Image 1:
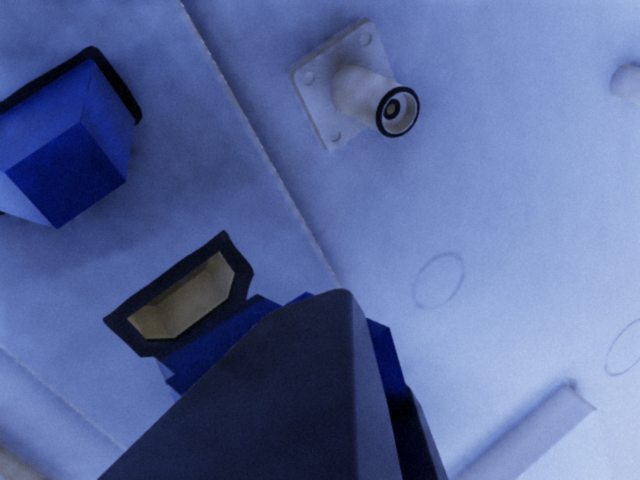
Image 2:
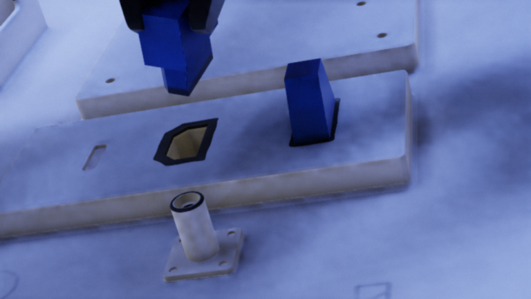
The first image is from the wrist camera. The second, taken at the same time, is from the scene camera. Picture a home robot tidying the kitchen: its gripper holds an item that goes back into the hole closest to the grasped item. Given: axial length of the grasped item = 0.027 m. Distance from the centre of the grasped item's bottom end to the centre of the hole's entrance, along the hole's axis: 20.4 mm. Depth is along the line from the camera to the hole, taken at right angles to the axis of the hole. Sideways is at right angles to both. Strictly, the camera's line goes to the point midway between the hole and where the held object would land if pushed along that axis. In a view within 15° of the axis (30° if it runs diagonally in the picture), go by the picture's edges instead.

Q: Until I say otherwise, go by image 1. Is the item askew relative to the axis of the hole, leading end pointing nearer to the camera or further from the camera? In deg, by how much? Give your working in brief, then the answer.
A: Leading end at (217, 346)
10 mm back along its center line: (253, 371)
If it were straight, that would be at (246, 391)
The difference has a component of 10.2 px nearer to the camera
At about 5.52 px/mm, that's 10.2 / 5.52 = 1.8 mm
Its tail end leans asin(1.8 / 10) = 10° that way, so its leading end points further from the camera
So: Further, 10°
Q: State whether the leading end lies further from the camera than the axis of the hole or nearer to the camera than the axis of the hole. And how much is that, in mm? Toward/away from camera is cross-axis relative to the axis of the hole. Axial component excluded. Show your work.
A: Image 1: leading end at (217, 346), hole at (186, 302)
Image 2: leading end at (187, 74), hole at (186, 141)
Let g be the gap along the axis, d the offset away from image 1's camera, and s the offset to the right in image 1
s ≈ 0.3 mm
In image 1 it looks 7.4 mm out along the axis: 0.61 g + 0.79 d = 7.4
In image 2 it looks 17.0 mm out along the axis: 0.9 g + 0.18 d - 0.4 s = 17.0
Solving: g = 20.3 mm, d = -6.3 mm
So: Nearer, 6.3 mm
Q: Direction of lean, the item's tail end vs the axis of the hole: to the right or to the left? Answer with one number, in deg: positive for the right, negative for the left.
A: 12
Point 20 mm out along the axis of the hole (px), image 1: (232, 373)
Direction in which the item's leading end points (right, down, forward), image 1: [-0.58, -0.18, 0.79]
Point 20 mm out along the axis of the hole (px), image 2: (166, 78)
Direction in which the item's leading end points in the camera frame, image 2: [0.09, 0.73, 0.68]
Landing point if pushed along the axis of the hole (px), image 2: (207, 139)
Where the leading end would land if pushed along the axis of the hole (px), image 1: (171, 276)
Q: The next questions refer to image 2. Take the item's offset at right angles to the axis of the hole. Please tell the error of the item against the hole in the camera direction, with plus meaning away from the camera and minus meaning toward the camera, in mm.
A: -2.7 mm
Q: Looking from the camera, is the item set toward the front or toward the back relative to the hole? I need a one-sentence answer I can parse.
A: It is set toward the front.
